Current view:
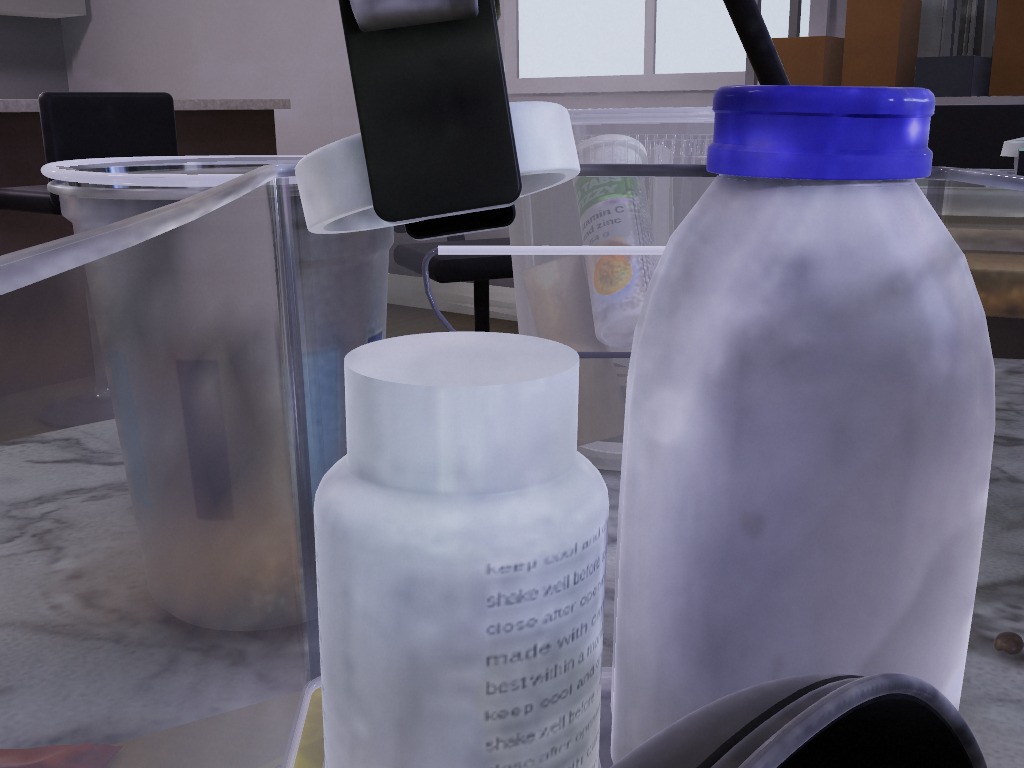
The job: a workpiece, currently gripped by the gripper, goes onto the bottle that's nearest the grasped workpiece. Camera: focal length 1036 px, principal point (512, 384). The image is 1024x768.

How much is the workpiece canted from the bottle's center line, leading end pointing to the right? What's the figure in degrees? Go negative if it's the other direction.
11
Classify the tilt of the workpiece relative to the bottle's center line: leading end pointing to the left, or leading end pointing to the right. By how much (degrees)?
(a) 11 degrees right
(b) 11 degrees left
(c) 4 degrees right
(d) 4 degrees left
a
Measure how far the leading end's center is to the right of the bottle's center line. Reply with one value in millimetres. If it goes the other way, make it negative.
-2.2
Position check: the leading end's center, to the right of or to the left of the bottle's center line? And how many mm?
2.2 mm left
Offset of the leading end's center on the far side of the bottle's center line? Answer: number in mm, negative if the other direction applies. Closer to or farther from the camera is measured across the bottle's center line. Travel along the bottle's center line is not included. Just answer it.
1.5
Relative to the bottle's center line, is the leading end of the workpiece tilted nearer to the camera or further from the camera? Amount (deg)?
11 degrees nearer
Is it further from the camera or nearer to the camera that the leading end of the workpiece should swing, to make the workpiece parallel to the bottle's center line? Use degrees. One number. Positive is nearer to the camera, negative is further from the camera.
-11
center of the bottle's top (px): (462, 354)
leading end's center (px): (445, 203)
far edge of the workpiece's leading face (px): (450, 215)
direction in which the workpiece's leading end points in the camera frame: [0.21, 0.97, 0.08]
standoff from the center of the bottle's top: 25.9 mm
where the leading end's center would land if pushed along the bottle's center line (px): (449, 353)
